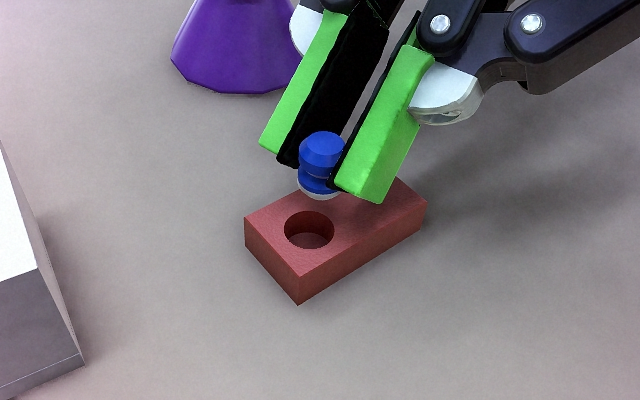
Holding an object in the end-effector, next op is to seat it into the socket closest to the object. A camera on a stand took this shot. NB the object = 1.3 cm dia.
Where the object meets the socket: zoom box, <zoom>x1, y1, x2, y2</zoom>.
<zoom>230, 120, 420, 310</zoom>
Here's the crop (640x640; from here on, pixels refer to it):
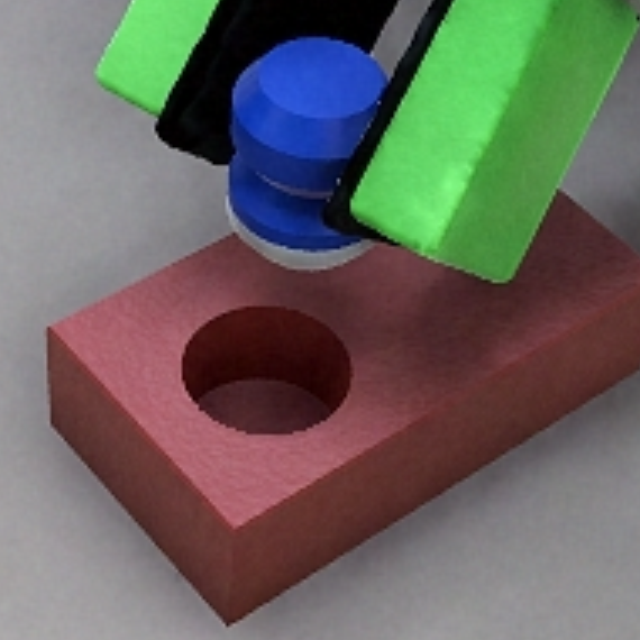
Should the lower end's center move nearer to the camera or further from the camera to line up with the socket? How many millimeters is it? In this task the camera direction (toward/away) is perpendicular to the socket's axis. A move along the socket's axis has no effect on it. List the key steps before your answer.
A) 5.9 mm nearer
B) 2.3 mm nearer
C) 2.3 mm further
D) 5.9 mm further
Lower end at [305, 229], socket at [266, 368]
Gap along the axis ≈ 10.7 mm
Pushed straight in, it lands at [297, 318]
Its miss has a component of 52.2 px further from the camera
Scale that way ≈ 8.87 px/mm
Offset = 52.2 / 8.87 = 5.9 mm
=> A
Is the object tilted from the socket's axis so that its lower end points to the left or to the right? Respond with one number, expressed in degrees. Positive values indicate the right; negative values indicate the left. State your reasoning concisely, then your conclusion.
Lower end at [305, 229]
10 mm back along its center line: [314, 137]
If it were straight, that would be at [314, 137]
The difference has a component of 0.5 px to the right
At about 12.95 px/mm, that's 0.5 / 12.95 = 0.0 mm
Its tail end leans asin(0.0 / 10) = 0° that way
=> 0
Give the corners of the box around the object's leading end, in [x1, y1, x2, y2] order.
[234, 179, 377, 281]
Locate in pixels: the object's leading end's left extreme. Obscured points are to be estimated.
[234, 222]
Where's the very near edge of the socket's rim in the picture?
[260, 434]
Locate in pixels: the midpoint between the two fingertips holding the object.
[318, 177]
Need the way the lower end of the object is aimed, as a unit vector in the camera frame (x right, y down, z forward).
[-0.07, 0.70, 0.71]
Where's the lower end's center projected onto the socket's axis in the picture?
[273, 279]
